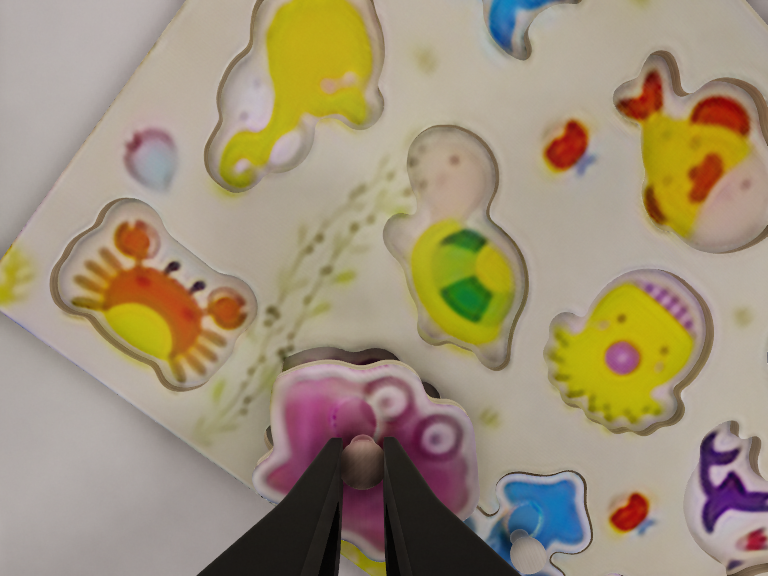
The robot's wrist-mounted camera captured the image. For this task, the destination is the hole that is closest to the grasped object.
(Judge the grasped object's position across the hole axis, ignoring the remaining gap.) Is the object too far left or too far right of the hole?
right

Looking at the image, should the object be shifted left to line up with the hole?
Yes

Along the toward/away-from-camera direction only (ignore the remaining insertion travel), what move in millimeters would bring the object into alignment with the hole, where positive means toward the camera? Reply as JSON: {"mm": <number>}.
{"mm": -5.5}

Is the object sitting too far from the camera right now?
No

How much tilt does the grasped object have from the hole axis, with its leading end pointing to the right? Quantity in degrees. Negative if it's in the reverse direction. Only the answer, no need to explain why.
-0.2
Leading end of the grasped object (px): (370, 451)
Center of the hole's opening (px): (360, 423)
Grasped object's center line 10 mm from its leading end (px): (371, 472)
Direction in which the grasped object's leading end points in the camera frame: [-0.06, -0.16, 0.99]

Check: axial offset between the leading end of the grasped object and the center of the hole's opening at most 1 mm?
No
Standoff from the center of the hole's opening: 27.1 mm
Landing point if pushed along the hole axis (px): (368, 408)
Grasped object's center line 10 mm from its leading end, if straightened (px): (370, 472)
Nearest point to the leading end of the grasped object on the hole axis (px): (359, 470)
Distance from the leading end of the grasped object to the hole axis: 6.2 mm
